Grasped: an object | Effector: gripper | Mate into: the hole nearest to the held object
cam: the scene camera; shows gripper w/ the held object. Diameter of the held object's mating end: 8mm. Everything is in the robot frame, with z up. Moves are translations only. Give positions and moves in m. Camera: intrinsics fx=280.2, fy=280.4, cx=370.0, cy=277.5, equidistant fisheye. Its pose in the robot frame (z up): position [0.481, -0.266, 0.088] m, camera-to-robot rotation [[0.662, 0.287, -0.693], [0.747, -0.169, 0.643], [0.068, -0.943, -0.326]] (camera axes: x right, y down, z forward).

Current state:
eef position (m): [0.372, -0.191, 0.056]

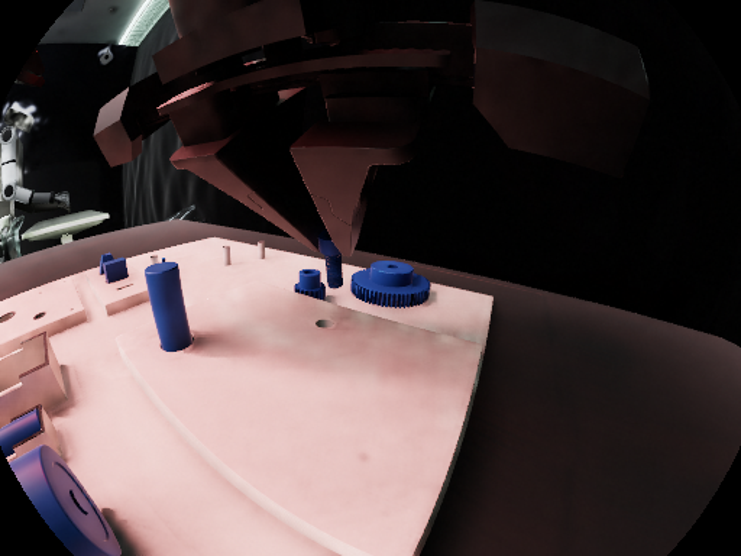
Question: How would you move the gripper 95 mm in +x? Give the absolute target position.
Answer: [0.467, -0.191, 0.056]
